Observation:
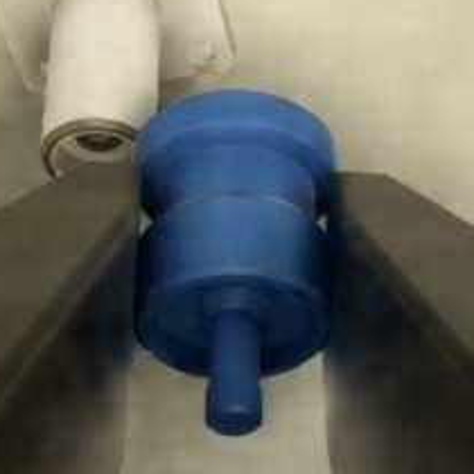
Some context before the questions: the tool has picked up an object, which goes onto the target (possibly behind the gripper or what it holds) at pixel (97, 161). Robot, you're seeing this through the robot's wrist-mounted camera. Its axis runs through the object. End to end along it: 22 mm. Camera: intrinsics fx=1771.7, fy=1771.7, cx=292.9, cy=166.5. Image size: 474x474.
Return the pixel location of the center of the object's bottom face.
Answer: (234, 152)
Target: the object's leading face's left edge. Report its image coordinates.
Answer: (132, 148)
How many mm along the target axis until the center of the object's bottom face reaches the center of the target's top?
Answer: 1 mm
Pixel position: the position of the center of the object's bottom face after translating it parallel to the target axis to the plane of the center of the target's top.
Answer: (234, 137)
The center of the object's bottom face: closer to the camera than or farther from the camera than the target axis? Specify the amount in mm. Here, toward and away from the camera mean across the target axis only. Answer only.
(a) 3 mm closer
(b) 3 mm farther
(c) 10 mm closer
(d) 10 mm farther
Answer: a
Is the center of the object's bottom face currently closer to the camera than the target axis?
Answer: Yes
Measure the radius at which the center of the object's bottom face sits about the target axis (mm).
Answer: 10 mm
